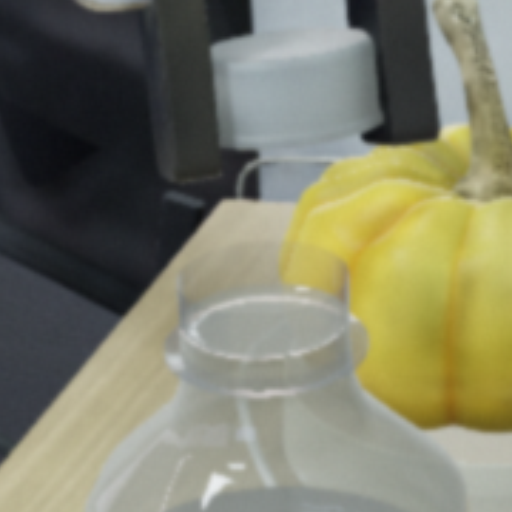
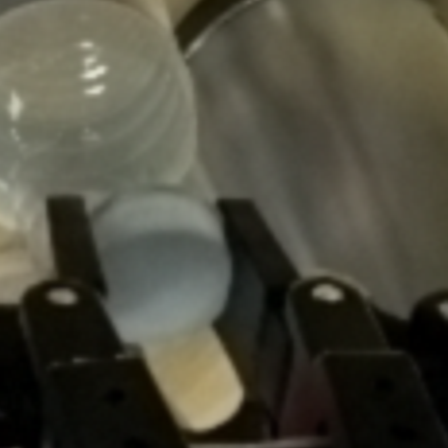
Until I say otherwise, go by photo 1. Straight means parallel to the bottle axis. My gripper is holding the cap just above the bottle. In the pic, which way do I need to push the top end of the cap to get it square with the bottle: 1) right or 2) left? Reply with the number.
1
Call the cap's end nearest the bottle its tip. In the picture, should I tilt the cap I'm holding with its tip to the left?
Yes
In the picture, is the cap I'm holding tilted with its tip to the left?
No
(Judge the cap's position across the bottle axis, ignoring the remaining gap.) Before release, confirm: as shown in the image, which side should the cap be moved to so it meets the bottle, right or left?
Left
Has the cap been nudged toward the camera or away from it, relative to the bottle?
Away from it
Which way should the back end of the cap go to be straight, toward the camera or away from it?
Toward the camera, by 7°.
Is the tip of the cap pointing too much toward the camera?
Yes
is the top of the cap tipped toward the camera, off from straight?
no
